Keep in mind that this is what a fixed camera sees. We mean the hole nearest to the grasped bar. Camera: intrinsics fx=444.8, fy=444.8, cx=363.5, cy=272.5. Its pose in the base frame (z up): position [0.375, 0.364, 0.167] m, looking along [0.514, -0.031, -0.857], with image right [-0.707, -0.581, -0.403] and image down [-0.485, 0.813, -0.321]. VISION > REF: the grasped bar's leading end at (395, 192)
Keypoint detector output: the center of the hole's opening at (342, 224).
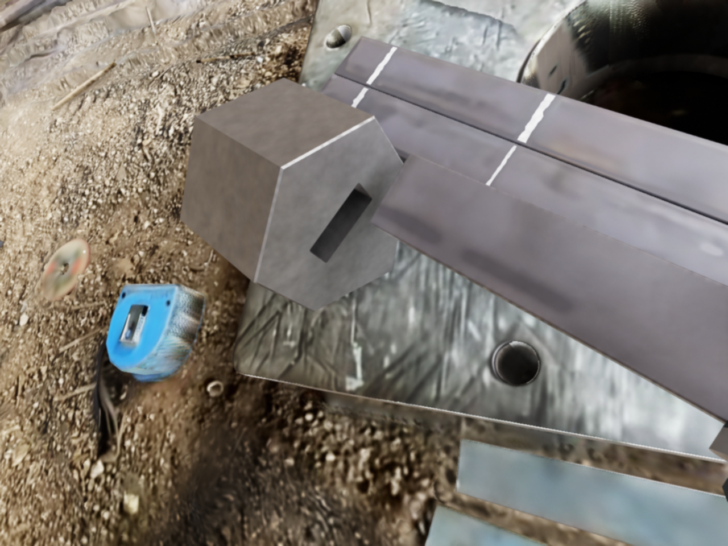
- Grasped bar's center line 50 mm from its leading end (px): (542, 265)

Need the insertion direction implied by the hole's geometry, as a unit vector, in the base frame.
[1.00, 0.00, 0.00]
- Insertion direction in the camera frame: [-0.71, -0.49, 0.51]
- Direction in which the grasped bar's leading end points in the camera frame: [-0.72, -0.46, 0.52]
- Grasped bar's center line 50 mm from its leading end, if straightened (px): (540, 269)

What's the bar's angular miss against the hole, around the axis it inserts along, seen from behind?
7 degrees counterclockwise

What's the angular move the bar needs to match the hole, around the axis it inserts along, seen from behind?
7 degrees clockwise

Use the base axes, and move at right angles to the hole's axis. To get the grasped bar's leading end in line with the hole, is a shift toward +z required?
No

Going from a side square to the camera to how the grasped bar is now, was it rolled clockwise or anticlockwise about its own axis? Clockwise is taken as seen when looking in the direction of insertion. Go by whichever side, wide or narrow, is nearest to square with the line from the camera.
Clockwise
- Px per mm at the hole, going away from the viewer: 1.8

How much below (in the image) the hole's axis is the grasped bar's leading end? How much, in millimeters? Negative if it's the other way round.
-17

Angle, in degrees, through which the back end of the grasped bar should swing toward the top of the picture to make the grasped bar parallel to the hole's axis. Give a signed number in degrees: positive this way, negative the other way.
-1
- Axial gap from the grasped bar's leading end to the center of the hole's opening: 12 mm

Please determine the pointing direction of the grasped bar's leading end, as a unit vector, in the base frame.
[1.00, 0.02, -0.01]
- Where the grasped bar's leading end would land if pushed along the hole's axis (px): (368, 178)

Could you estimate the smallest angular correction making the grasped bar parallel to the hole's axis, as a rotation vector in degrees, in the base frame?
[0, 0, -1]
